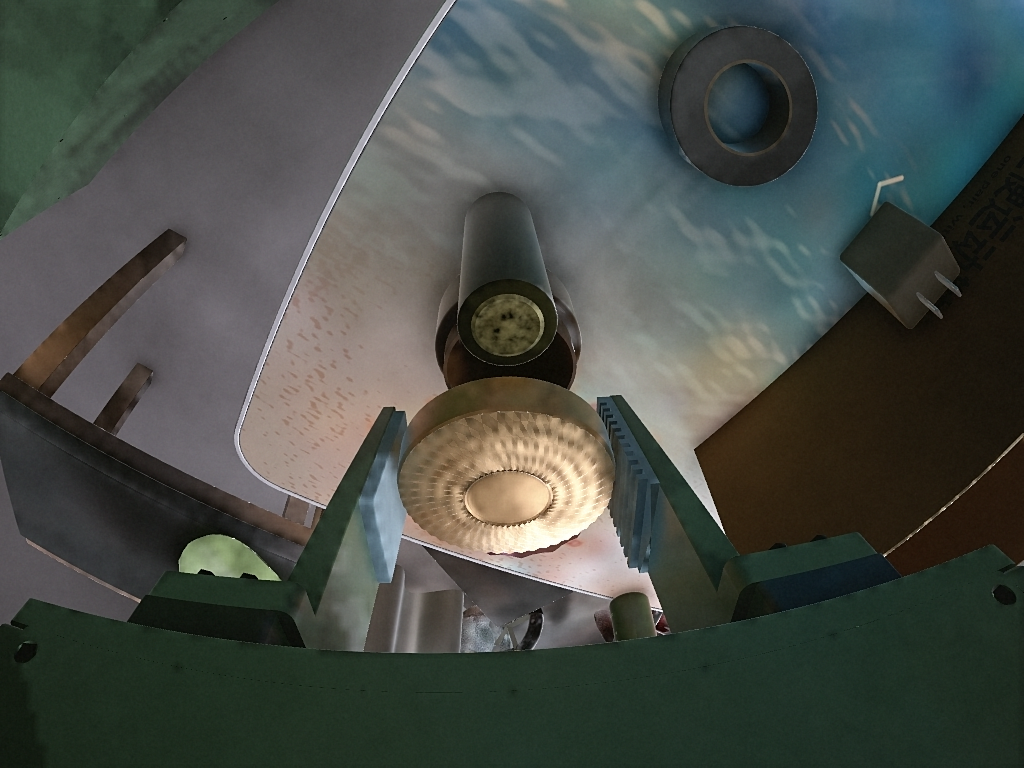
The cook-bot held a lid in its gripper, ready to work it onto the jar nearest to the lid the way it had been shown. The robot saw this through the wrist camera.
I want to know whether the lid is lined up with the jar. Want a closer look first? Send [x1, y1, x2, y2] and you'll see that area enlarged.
[280, 130, 710, 560]
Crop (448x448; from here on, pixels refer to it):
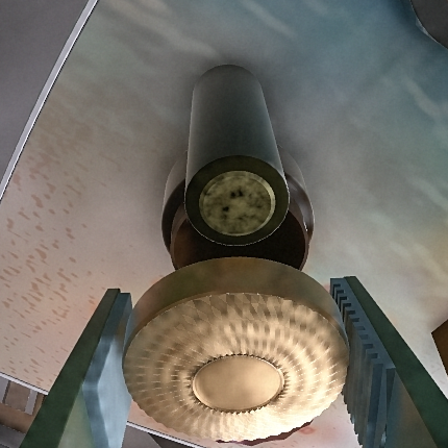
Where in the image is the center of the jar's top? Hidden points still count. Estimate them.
(239, 251)
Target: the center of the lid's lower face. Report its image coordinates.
(235, 343)
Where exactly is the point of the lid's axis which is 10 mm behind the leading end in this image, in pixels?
(236, 373)
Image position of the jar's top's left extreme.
(170, 256)
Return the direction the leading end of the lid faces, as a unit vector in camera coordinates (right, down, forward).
[-0.05, -0.61, 0.79]
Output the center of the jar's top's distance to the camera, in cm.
17.7 cm
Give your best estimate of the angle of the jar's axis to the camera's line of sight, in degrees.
37
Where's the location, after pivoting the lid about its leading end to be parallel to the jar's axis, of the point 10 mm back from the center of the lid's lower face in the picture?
(236, 373)
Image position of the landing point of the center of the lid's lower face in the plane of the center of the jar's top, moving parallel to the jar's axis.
(228, 231)
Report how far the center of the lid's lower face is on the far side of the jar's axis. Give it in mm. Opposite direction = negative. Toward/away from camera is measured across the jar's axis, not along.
-8.2
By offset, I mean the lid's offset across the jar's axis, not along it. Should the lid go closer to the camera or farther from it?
Farther
